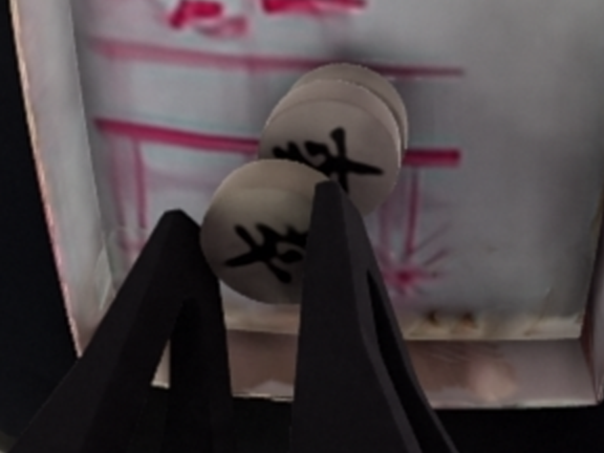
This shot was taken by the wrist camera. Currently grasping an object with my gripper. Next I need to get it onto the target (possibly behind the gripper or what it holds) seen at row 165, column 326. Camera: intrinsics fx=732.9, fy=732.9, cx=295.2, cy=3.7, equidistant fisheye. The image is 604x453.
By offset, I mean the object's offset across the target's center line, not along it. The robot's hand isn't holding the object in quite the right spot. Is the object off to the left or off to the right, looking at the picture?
It's off to the left.
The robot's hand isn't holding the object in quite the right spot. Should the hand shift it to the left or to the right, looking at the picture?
It should shift it to the right.
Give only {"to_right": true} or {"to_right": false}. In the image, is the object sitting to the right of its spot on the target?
{"to_right": false}
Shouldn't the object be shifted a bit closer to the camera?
Yes
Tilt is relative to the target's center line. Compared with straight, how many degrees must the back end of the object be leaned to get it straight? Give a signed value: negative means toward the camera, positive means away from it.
-3°
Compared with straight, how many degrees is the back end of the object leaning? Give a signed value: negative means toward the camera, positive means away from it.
+3°
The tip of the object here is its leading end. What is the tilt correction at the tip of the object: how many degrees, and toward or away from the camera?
3° away from the camera
